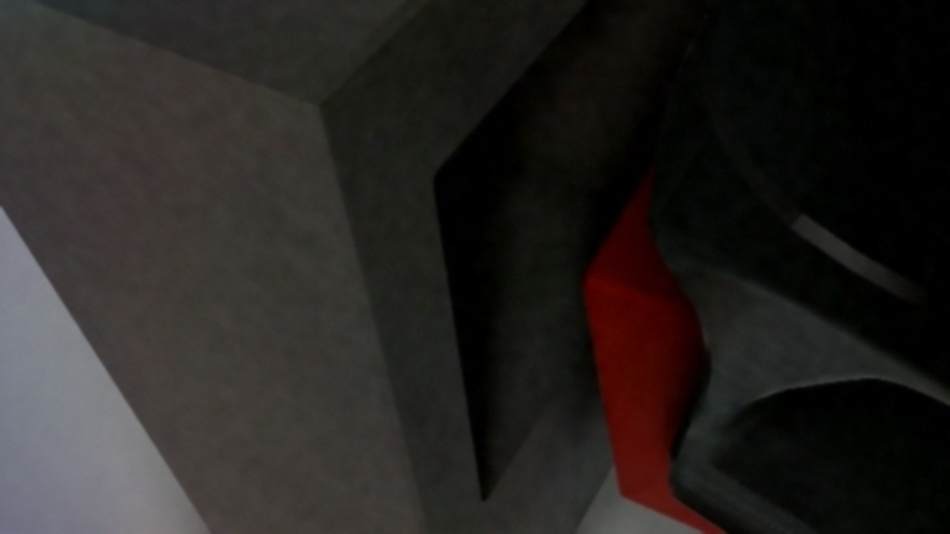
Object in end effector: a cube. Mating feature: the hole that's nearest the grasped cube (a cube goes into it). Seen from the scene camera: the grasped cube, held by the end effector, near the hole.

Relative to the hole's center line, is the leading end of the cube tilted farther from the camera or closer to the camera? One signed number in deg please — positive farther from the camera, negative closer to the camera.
4

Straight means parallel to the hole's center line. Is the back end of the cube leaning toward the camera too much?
Yes

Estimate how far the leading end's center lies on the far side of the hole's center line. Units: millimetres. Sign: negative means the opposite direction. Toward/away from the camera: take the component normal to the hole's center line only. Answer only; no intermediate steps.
28.3

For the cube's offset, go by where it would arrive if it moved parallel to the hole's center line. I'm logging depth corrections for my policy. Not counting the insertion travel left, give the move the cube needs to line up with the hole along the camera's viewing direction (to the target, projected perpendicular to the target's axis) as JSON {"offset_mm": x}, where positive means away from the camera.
{"offset_mm": -28.3}

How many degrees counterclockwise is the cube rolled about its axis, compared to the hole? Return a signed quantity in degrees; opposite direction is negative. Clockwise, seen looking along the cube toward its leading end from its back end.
4

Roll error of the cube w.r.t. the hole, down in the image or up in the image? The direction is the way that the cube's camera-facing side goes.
down

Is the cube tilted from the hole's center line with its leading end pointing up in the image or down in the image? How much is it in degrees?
down, 4°

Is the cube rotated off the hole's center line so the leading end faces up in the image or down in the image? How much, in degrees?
down, 4°

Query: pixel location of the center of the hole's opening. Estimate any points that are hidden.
(590, 202)

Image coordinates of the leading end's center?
(682, 257)

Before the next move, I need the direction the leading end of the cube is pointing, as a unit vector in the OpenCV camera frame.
[-0.84, -0.29, 0.45]

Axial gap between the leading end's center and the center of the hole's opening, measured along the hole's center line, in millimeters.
5.3 mm

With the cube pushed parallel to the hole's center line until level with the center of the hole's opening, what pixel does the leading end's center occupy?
(645, 243)

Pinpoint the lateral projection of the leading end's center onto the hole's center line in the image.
(635, 219)
